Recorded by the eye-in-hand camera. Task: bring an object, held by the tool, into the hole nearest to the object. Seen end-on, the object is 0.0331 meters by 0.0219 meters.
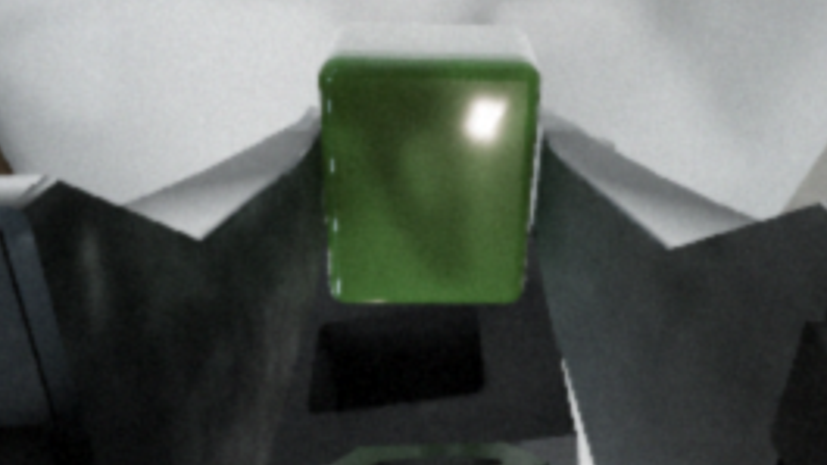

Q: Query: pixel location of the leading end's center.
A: (428, 271)
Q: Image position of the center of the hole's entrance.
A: (396, 355)
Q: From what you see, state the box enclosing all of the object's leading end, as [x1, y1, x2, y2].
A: [332, 239, 520, 309]
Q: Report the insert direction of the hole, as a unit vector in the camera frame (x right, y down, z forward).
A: [0.11, 0.82, 0.56]
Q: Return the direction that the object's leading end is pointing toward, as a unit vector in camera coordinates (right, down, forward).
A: [-0.04, 0.90, 0.43]
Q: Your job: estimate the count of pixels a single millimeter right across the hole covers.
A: 5.1
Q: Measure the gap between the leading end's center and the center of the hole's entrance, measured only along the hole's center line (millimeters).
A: 22 mm
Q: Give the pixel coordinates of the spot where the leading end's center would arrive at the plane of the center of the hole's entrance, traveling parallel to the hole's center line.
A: (444, 349)
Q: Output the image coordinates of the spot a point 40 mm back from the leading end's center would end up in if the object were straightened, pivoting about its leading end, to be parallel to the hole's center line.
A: (388, 82)
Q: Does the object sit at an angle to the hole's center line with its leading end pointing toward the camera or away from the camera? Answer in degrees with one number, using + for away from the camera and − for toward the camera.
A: -6
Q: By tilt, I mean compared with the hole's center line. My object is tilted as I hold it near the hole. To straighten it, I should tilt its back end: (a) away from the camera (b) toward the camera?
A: b
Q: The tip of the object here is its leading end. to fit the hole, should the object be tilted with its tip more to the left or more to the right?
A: right
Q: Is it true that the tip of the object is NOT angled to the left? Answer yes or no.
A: no
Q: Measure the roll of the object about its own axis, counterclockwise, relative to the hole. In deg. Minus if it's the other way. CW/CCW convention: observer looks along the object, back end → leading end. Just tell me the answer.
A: -1
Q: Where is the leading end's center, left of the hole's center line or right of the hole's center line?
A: Right
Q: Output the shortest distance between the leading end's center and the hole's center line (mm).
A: 10 mm
